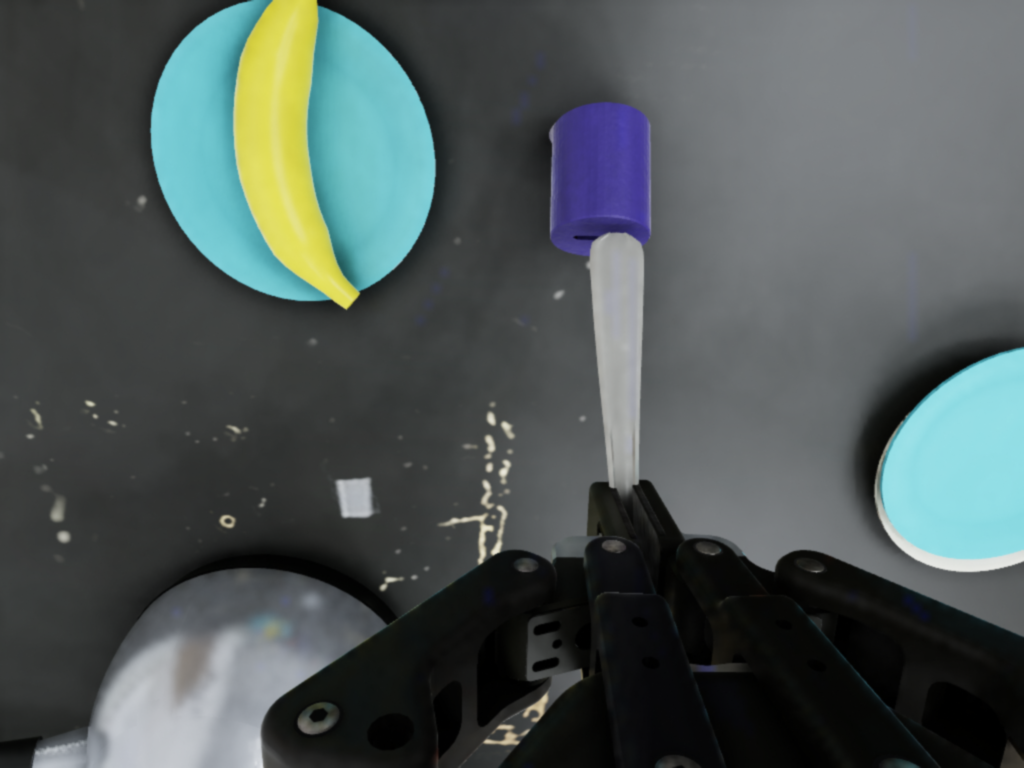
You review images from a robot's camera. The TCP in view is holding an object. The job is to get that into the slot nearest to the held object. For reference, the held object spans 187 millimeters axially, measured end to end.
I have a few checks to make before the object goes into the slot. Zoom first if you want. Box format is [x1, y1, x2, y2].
[450, 130, 750, 430]
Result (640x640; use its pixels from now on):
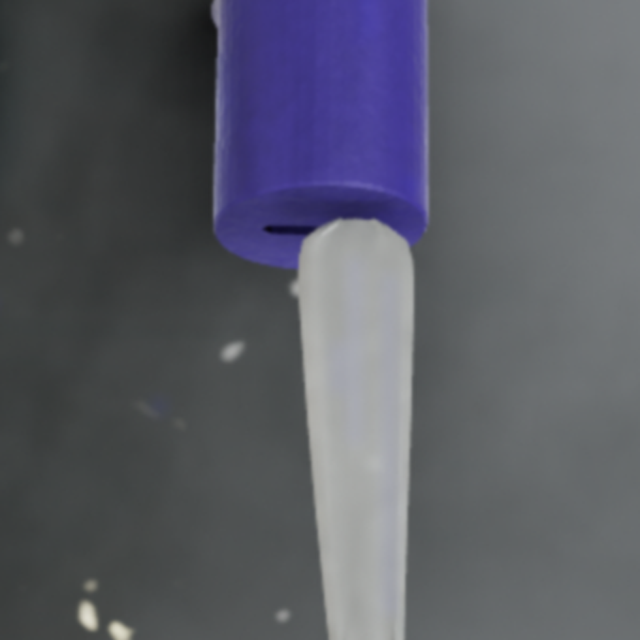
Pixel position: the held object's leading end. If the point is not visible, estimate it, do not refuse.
(354, 220)
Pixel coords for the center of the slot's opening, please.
(319, 230)
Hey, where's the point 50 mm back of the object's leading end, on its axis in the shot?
(363, 575)
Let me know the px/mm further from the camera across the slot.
2.7
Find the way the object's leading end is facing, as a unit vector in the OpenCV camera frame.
[0.01, -0.98, 0.19]
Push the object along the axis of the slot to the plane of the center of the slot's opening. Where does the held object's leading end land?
(354, 201)
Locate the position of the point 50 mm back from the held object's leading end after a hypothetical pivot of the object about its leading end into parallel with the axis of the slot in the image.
(352, 577)
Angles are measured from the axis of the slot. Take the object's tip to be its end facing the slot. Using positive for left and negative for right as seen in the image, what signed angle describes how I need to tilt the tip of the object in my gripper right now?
-2°
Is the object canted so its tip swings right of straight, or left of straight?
Left
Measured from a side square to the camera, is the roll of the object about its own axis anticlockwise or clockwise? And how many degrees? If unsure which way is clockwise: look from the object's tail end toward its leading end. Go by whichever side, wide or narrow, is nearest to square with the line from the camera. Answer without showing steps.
clockwise, 11°
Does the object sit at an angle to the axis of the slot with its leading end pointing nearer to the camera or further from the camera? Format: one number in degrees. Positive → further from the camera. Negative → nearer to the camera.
1
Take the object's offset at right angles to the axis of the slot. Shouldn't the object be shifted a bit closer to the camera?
No
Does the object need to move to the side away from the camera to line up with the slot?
Yes
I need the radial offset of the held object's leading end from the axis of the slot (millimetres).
11.2 mm
